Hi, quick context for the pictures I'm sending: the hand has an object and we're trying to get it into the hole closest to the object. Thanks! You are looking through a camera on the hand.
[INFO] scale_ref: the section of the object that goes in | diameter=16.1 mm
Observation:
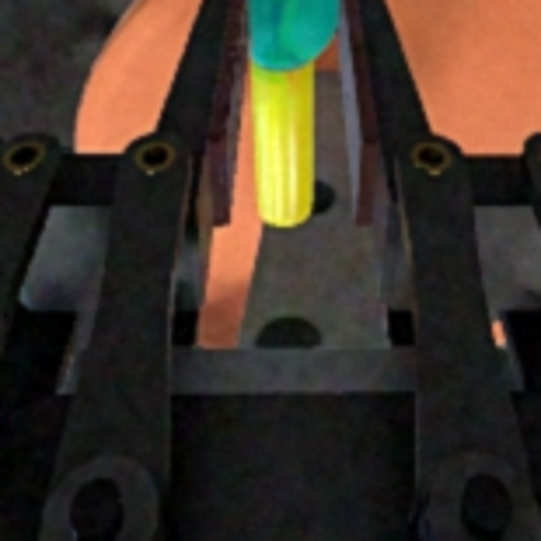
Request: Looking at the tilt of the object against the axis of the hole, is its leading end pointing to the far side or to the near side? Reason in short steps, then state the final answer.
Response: If it were straight, the object would be seen about 48° from end-on
It's seen about 53° from end-on
Its tail end leans 53 - 48 = 5° to the far side, so its leading end points to the near side
Answer: Near side
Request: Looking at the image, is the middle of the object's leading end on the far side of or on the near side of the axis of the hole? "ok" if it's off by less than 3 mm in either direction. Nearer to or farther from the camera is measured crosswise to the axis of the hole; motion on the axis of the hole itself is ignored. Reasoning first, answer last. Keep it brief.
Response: Leading end at [285, 216], hole at [288, 344]
Gap along the axis ≈ 34.6 mm
Pushed straight in, it lands at [289, 307]
Its miss has a component of 37.1 px to the far side
Scale that way ≈ 2.95 px/mm
Offset = 37.1 / 2.95 = 12.6 mm
Answer: Far side
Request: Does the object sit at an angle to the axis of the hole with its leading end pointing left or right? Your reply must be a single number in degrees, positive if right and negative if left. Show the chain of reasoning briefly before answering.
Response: Leading end at [285, 216]
50 mm back along its center line: [282, 55]
If it were straight, that would be at [279, 61]
The difference has a component of 3.0 px right
At about 3.8 px/mm, that's 3.0 / 3.8 = 0.8 mm
Its tail end leans asin(0.8 / 50) = 1° that way, so its leading end points left
Answer: -1
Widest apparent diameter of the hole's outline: 67 px
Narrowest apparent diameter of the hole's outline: 60 px
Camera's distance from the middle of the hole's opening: 22.5 cm
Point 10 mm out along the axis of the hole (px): [287, 318]
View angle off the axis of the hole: 40 deg
